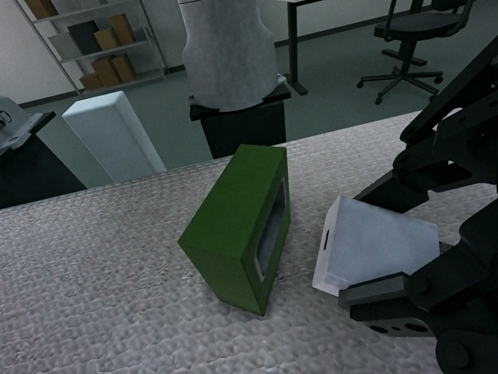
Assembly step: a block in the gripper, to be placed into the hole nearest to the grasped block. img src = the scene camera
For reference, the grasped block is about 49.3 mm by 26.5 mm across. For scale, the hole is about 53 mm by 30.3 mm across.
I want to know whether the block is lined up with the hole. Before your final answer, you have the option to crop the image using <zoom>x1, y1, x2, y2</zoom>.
<zoom>190, 70, 470, 350</zoom>
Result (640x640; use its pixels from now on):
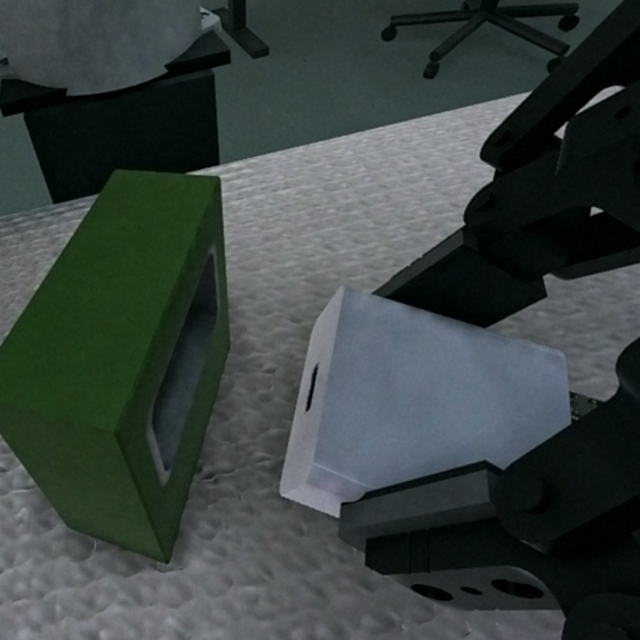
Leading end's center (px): [311, 387]
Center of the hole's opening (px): [190, 355]
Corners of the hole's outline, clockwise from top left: [212, 245], [218, 316], [166, 478], [149, 416]
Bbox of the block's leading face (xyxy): [277, 278, 345, 497]
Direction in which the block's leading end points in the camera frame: [-0.94, -0.30, 0.19]

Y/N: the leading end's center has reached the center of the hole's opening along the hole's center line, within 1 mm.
No
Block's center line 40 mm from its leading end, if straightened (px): [506, 428]
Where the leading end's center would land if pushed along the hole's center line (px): [193, 363]

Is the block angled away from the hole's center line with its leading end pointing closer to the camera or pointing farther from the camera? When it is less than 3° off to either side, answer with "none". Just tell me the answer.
Closer

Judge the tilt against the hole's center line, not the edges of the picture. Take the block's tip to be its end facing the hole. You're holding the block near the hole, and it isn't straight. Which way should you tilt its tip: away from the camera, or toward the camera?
away

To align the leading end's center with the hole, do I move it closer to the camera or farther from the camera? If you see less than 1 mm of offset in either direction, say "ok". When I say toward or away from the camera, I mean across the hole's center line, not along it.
Closer

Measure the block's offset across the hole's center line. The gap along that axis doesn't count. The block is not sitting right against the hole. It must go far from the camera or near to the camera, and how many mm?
Near to the camera, by 3.8 mm.

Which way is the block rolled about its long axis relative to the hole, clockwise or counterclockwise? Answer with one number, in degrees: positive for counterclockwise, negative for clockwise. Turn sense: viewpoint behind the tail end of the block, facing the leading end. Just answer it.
+10

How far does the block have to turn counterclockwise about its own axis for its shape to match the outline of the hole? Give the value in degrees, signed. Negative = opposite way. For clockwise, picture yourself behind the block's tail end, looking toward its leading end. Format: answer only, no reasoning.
-10

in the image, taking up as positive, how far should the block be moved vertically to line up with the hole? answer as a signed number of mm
+1.7 mm

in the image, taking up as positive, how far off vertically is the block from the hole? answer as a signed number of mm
-1.7 mm

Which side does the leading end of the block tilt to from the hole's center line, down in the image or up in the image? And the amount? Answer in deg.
Up, 8°

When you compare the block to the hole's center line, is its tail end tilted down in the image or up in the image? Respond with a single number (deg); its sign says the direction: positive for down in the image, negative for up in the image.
+8

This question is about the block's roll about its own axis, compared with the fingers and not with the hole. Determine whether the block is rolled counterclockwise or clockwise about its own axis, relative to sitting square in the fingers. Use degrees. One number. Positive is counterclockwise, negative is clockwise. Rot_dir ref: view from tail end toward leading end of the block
+10

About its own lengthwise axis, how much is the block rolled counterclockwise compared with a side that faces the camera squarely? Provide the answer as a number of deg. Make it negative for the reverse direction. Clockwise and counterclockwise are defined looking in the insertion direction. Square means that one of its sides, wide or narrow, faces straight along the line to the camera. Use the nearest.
-23
